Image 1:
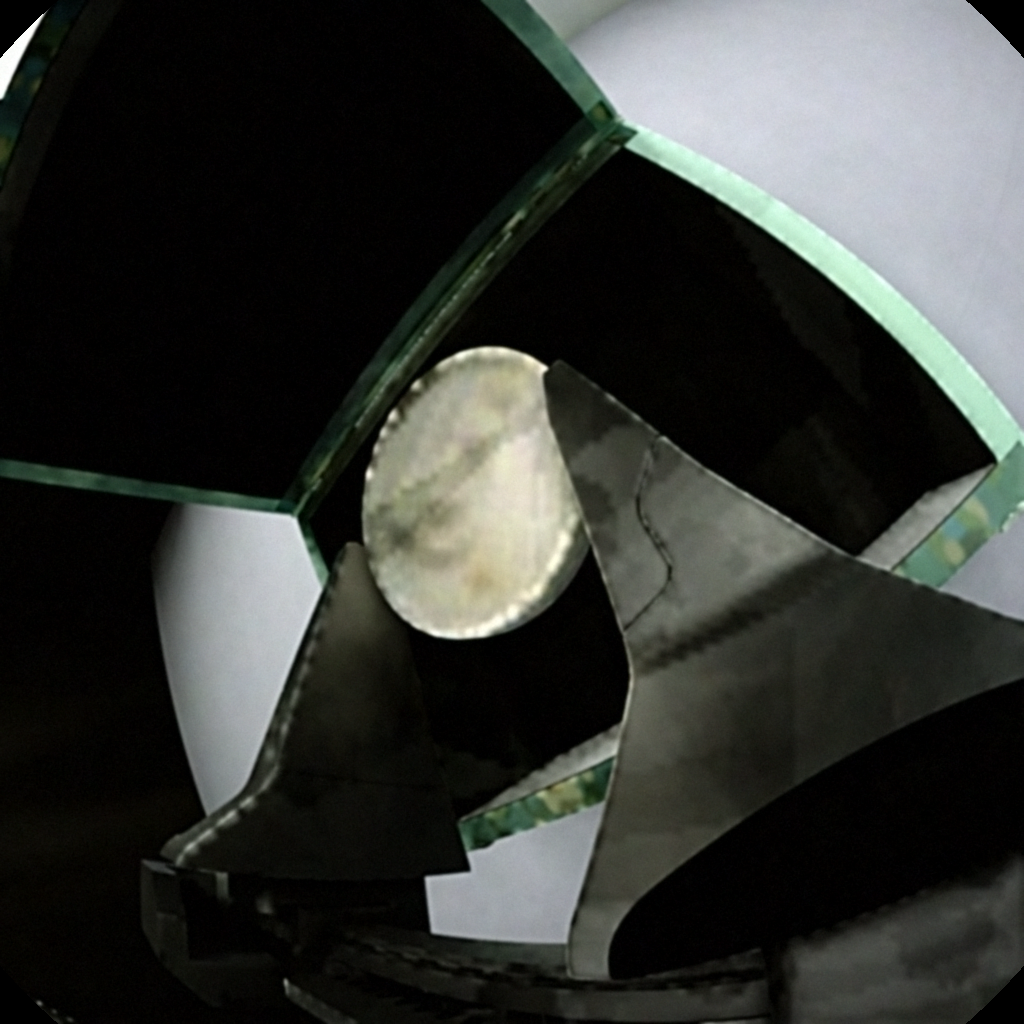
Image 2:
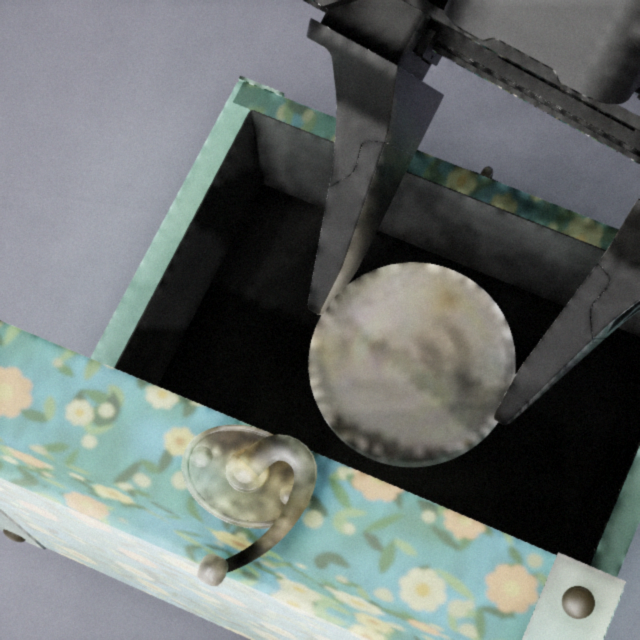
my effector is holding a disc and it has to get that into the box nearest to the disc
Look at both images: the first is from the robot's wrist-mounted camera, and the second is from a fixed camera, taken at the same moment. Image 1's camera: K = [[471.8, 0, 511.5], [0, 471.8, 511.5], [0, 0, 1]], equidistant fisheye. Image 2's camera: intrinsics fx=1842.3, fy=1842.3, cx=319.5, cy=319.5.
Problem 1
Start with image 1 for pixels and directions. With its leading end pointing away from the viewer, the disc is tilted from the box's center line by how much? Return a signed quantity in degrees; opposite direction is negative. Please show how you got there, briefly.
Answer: If it were straight, the disc would be seen about 39° from end-on
It's seen about 43° from end-on
Its rear end leans 43 - 39 = 4° away from the viewer, so its leading end points toward the viewer
=> -4

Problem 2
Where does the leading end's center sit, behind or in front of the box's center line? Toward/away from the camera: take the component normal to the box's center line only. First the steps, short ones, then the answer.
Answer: Image 1: leading end at [478, 493], box at [539, 499]
Image 2: leading end at [412, 368], box at [400, 349]
Let g be the gap along the axis, d the offset away from image 1's camera, and s the offset downward in image 1
s ≈ 0.5 mm
In image 1 it looks 12.3 mm out along the axis: 0.53 g + 0.85 d = 12.3
In image 2 it looks -5.1 mm out along the axis: 0.35 g - 0.88 d + 0.32 s = -5.1
Solving: g = 8.3 mm, d = 9.3 mm
=> Behind

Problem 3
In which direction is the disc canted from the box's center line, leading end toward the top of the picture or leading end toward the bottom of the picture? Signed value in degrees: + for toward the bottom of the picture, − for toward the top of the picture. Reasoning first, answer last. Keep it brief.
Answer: Leading end at [478, 493]
10 mm back along its center line: [443, 484]
If it were straight, that would be at [444, 489]
The difference has a component of 4.8 px toward the top of the picture
At about 5.38 px/mm, that's 4.8 / 5.38 = 0.9 mm
Its rear end leans asin(0.9 / 10) = 5° that way, so its leading end points toward the bottom of the picture
=> 5
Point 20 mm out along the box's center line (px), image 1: [477, 491]
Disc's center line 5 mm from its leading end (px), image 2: [411, 363]
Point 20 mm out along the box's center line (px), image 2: [400, 324]
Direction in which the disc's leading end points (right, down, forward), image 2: [0.10, 0.28, 0.95]
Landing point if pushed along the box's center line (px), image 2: [412, 378]
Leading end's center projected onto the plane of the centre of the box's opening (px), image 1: [502, 497]
